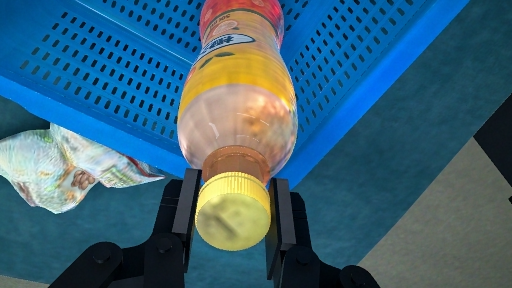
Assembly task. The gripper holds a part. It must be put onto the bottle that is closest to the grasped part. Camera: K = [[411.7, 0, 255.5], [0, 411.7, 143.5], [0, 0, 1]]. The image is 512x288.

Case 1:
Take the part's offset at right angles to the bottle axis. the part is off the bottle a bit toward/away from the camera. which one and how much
toward, 2 mm
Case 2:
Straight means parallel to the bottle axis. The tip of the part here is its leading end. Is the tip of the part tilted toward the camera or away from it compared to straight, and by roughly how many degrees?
Away from the camera, 9°
